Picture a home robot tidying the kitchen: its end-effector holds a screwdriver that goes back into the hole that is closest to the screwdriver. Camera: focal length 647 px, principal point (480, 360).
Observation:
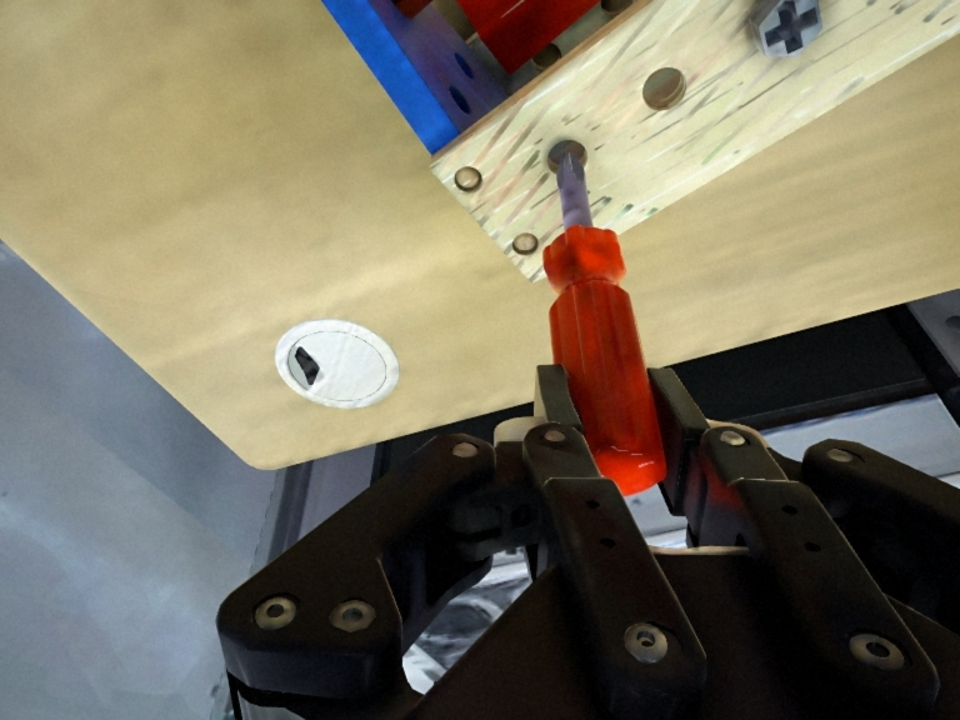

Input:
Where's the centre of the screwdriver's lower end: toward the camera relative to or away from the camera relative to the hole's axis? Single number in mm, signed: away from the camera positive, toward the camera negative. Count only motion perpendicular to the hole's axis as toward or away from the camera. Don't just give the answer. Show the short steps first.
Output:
Leading end at (568, 156), hole at (567, 158)
Gap along the axis ≈ 5.1 mm
Pushed straight in, it lands at (566, 150)
Its miss has a component of 8.6 px toward the camera
Scale that way ≈ 2.48 px/mm
Offset = 8.6 / 2.48 = 3.5 mm
So: -3.5
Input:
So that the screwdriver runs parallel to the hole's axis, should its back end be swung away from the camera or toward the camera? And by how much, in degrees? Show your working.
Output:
If it were straight, the screwdriver would be seen about 27° from end-on
It's seen about 33° from end-on
Its back end leans 33 - 27 = 6° away from the camera, so its leading end points toward the camera
So: 6 degrees toward
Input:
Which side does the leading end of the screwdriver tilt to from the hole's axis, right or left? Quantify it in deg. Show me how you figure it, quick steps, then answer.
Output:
Leading end at (568, 156)
50 mm back along its center line: (580, 244)
If it were straight, that would be at (581, 231)
The difference has a component of 2.7 px left
At about 3.25 px/mm, that's 2.7 / 3.25 = 0.8 mm
Its back end leans asin(0.8 / 50) = 1° that way, so its leading end points right
So: 1 degree right
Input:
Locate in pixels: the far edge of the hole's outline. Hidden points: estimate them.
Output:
(570, 176)
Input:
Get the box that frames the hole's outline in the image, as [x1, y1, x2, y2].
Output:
[548, 140, 587, 176]
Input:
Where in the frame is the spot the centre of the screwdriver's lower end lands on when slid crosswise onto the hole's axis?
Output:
(568, 165)
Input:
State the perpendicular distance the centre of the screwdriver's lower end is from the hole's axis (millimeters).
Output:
3.5
